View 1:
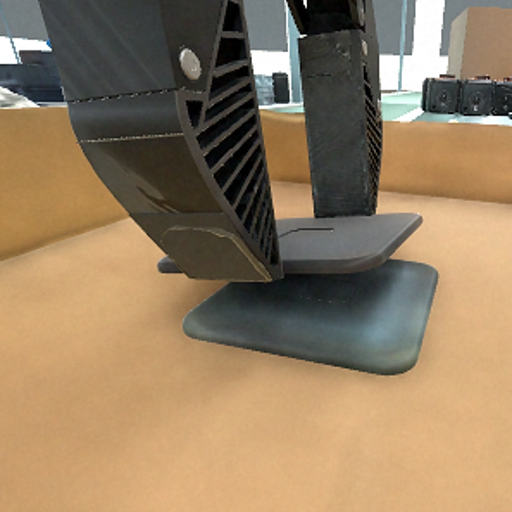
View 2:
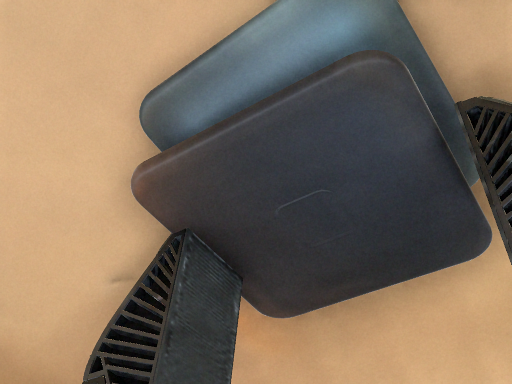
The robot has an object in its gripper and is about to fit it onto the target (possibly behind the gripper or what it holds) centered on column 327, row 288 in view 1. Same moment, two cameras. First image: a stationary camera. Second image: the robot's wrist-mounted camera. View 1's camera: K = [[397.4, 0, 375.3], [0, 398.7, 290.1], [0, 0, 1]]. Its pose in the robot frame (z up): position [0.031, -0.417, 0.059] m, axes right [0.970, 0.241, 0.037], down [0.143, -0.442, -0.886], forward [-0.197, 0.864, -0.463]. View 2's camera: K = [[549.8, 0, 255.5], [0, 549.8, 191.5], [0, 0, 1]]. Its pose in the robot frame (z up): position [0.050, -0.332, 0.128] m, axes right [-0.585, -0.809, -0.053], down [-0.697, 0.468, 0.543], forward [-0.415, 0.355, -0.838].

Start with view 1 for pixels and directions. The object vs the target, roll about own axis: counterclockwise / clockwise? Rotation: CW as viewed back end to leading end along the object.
clockwise

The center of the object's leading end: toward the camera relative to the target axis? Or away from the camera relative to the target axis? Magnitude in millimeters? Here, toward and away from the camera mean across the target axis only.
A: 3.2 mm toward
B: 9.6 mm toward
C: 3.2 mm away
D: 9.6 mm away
D

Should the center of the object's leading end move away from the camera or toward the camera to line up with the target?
toward

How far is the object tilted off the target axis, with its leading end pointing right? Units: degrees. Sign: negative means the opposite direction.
6

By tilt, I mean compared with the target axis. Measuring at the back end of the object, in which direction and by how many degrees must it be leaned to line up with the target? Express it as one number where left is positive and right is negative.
-6°

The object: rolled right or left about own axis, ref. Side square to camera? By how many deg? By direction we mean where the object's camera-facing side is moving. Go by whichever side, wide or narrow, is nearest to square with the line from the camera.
left, 28 degrees

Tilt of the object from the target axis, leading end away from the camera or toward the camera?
toward
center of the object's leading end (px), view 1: (306, 241)
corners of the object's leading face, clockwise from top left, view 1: (143, 273), (271, 225), (427, 218), (373, 273)
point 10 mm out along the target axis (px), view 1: (327, 263)
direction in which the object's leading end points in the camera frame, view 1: [0.10, 0.94, 0.33]
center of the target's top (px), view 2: (313, 146)
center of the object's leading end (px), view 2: (315, 211)
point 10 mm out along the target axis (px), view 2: (314, 164)
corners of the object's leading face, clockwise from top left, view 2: (115, 175), (389, 33), (500, 244), (271, 318)
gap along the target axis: 14.3 mm
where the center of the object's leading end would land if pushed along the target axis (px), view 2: (313, 182)
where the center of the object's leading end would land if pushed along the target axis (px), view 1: (308, 277)

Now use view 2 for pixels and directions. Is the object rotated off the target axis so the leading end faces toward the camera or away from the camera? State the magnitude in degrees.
toward, 11 degrees

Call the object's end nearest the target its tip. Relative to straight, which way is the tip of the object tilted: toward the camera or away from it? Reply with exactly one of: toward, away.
toward
